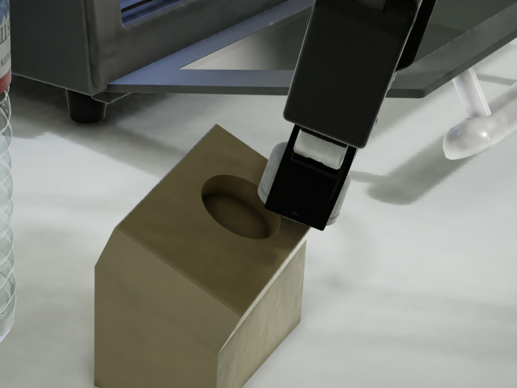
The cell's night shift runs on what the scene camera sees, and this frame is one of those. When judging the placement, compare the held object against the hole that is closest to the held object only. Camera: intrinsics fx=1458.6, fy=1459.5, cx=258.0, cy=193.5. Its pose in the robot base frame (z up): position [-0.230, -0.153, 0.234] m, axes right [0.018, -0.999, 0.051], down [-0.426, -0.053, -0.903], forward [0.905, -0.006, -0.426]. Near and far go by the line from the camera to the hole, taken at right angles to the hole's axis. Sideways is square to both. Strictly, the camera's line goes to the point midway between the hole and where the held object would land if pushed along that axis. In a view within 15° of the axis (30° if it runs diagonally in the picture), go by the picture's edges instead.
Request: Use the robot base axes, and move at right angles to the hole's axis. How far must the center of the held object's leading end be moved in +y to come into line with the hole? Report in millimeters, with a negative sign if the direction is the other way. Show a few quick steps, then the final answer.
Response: Move right ≈ -16.0 mm, along [-0.22, -0.88, -0.42]
Move away from the camera ≈ -7.0 mm, along [0.93, -0.32, 0.18]
y: -16.0 × -0.88 + -7.0 × -0.32 = 16.3 mm
Final answer: +16.3
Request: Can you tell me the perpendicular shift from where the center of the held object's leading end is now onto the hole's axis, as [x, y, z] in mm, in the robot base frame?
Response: [-3.1, 16.4, 5.5]
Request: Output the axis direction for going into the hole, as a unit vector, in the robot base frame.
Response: [0.30, 0.35, -0.89]
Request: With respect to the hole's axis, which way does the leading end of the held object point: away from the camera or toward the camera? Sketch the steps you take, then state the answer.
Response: If it were straight, the held object would be seen about 50° from end-on
It's seen about 63° from end-on
Its back end leans 63 - 50 = 13° away from the camera, so its leading end points toward the camera
Final answer: toward
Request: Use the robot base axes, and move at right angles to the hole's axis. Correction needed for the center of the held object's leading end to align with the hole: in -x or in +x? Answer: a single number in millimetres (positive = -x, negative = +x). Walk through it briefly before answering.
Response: Move right ≈ -16.0 mm, along [-0.22, -0.88, -0.42]
Move away from the camera ≈ -7.0 mm, along [0.93, -0.32, 0.18]
x: -16.0 × -0.22 + -7.0 × 0.93 = -3.0 mm
Final answer: +3.0
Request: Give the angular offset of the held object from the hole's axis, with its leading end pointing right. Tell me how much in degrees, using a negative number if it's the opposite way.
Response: +10
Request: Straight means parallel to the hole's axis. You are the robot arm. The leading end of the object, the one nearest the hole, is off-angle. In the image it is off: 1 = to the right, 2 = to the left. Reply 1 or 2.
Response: 1
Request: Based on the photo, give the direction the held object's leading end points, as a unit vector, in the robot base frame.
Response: [0.05, 0.26, -0.96]
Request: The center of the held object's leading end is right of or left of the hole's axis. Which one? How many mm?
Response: right, 16.0 mm
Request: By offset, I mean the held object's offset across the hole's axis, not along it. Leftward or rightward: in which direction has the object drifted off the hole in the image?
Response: Rightward
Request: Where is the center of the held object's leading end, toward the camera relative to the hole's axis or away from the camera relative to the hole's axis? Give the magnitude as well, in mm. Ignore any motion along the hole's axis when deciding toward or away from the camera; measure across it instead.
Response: away, 7.0 mm
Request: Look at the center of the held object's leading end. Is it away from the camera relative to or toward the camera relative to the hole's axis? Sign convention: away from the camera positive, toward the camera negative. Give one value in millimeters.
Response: +7.0
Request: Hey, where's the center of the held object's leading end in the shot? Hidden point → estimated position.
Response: (297, 203)
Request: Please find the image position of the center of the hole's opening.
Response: (241, 206)
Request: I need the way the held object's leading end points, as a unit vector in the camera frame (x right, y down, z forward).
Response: [-0.31, 0.83, 0.46]
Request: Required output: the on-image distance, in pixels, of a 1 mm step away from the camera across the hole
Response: 1.9
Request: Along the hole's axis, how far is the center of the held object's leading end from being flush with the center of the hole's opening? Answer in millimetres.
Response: 8.6 mm
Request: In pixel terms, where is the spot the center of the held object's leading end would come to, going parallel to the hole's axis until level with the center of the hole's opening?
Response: (287, 219)
